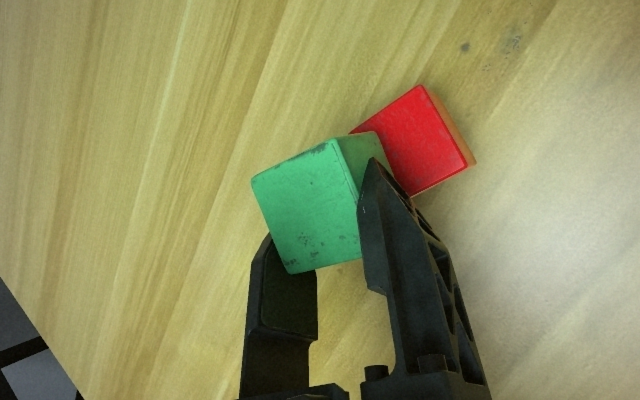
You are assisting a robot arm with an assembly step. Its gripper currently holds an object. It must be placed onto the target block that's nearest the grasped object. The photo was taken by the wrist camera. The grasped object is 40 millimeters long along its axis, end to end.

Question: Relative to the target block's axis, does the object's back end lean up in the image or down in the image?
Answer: down
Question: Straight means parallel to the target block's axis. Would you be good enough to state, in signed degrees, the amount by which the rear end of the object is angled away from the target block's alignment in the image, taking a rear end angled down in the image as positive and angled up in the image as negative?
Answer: +6°
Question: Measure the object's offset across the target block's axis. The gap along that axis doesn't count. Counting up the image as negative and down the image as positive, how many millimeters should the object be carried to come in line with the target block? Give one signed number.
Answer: -15 mm
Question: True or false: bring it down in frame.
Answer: False
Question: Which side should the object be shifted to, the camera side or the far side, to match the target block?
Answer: The camera side, 21 mm.
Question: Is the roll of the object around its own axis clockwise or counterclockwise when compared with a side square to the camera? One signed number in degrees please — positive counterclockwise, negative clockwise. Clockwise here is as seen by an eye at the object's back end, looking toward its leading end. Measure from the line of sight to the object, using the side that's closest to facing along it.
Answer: -7
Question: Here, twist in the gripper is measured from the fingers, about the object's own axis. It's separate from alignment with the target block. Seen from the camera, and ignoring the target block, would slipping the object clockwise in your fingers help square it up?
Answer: No
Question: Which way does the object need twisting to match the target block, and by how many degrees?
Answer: Counterclockwise, 9°
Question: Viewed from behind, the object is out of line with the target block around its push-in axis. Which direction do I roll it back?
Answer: Counterclockwise
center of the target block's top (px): (401, 149)
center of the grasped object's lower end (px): (353, 189)
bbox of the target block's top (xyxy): [343, 81, 469, 210]
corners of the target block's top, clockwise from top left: (343, 134), (420, 81), (469, 166), (383, 210)
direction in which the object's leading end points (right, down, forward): [0.48, -0.23, 0.85]
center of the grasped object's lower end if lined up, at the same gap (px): (395, 149)
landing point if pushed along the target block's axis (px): (360, 188)
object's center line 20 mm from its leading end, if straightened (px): (332, 194)
